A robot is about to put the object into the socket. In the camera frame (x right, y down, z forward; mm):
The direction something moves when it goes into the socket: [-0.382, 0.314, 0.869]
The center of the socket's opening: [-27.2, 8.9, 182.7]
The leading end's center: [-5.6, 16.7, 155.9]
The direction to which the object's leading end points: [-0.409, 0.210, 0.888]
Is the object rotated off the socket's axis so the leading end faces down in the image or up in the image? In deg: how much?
up, 6°
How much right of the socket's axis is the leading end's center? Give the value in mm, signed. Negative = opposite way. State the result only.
11.3
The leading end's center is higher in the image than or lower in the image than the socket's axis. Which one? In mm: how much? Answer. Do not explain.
lower, 16.5 mm
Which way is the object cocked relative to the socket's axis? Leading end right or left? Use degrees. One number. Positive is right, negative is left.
-2
